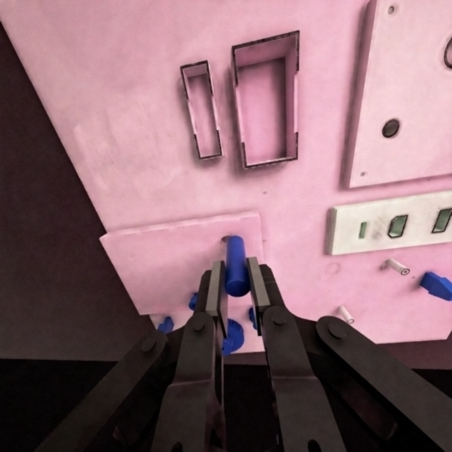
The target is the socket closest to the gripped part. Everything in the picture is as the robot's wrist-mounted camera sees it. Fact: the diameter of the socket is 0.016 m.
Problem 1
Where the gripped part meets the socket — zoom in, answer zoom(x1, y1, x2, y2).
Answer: zoom(180, 210, 280, 310)
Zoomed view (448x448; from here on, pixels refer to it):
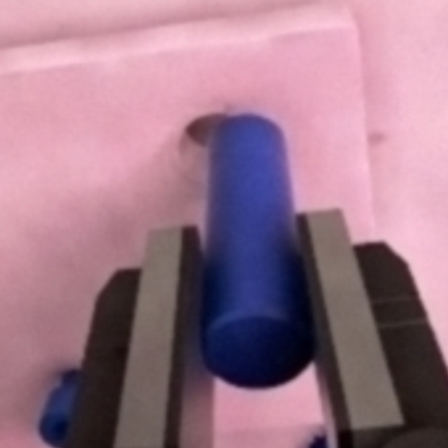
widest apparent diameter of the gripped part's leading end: 80 px
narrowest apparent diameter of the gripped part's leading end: 66 px
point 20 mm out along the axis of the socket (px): (216, 205)

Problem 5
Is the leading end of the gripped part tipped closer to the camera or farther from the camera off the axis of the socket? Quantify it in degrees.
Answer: closer, 4.5 degrees

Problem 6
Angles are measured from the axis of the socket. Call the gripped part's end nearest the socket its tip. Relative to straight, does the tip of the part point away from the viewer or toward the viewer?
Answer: toward
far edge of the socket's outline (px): (218, 183)
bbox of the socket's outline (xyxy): [179, 115, 257, 183]
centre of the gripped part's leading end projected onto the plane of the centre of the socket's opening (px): (245, 127)
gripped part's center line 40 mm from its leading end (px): (254, 303)
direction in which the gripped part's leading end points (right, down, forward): [0.02, -0.47, 0.88]
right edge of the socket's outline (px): (257, 149)
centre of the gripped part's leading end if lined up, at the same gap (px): (217, 168)

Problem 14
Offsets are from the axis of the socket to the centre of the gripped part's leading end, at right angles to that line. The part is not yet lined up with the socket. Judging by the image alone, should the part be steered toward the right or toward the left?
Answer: Toward the left

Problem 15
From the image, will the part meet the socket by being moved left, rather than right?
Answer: Yes

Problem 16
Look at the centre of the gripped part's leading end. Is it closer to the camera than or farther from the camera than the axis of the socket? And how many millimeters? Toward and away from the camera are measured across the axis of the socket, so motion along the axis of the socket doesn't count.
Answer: closer, 4.9 mm

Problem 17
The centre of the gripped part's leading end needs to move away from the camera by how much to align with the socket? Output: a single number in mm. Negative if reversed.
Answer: 4.9
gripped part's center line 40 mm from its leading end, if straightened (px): (254, 286)
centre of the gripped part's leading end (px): (246, 146)
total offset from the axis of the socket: 7.6 mm
